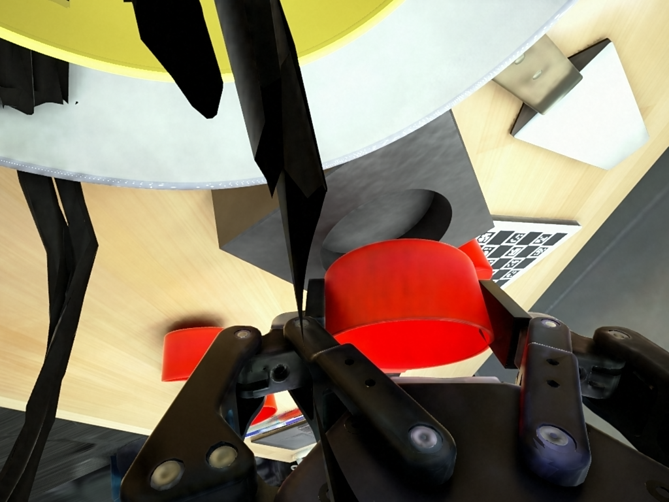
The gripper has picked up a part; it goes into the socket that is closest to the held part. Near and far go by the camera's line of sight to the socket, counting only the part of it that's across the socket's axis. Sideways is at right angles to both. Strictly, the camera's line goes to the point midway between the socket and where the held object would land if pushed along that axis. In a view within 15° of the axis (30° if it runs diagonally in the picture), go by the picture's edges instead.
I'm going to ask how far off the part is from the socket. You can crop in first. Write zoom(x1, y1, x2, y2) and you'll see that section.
zoom(200, 90, 510, 400)
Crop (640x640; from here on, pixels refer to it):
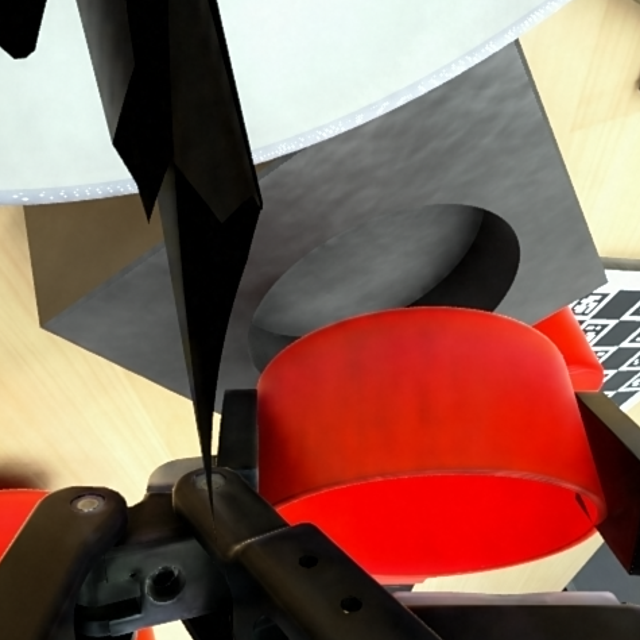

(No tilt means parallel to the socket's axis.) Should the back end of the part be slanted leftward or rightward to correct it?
It should be slanted rightward.

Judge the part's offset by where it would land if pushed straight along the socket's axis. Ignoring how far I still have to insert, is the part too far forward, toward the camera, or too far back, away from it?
It's too far forward.

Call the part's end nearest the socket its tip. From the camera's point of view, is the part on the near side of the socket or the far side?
The near side.

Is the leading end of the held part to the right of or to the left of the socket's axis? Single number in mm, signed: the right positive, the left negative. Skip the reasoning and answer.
-3.3

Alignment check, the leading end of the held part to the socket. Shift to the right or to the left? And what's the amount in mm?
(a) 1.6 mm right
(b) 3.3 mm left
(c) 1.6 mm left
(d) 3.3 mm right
d

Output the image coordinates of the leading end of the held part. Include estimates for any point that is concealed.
[405, 385]

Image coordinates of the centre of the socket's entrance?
[385, 310]

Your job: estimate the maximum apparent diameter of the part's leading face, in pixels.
302 px

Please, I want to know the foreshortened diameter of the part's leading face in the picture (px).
139 px

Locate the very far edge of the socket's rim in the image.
[412, 370]

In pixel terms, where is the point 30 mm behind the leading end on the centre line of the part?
[419, 509]

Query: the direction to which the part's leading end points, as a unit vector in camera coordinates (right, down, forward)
[-0.01, -0.85, 0.53]

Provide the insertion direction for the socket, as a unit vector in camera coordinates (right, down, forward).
[-0.29, -0.78, 0.55]

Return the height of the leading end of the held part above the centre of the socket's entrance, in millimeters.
28.2 mm

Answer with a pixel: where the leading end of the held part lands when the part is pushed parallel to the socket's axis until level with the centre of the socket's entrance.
[363, 294]

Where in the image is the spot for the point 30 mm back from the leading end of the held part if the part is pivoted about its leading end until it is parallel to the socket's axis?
[460, 501]

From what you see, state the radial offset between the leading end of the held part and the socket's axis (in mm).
12.3 mm
